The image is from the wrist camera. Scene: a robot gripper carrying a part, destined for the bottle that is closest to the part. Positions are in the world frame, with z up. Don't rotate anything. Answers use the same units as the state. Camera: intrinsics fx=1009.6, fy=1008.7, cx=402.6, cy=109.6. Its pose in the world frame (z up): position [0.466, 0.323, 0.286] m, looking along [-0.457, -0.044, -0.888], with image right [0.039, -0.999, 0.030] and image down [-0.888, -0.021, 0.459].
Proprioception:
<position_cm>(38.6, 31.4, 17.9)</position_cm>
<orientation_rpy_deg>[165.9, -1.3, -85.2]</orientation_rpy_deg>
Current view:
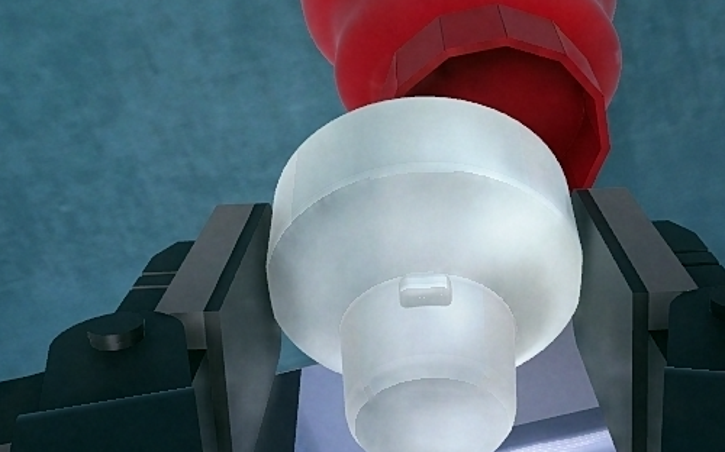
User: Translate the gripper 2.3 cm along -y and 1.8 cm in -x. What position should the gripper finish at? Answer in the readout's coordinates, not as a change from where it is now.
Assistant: (36.8, 29.1, 17.9)
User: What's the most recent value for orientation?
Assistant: [165.9, -1.3, -85.2]
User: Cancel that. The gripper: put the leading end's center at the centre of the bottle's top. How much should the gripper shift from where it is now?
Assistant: (0.3, -1.2, -1.5)
